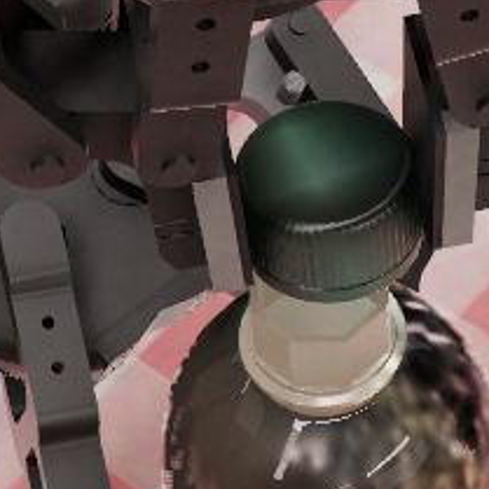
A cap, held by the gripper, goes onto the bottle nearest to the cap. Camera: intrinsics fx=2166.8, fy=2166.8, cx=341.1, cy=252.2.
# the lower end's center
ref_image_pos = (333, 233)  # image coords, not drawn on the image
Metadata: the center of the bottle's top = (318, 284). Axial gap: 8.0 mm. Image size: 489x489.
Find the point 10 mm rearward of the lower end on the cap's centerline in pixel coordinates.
(328, 193)
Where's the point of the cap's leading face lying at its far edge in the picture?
(328, 166)
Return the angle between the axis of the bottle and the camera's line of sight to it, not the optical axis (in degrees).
35
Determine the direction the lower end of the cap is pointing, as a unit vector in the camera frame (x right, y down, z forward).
[0.07, 0.64, 0.77]
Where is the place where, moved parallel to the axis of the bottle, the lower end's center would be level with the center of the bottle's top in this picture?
(334, 261)
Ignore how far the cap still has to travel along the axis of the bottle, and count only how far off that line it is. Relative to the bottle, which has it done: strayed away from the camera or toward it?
away
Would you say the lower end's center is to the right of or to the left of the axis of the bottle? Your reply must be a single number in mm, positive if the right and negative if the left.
3.0
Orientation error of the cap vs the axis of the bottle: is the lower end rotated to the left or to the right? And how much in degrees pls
2° right
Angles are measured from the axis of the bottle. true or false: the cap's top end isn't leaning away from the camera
false
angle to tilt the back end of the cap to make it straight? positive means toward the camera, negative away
+5°
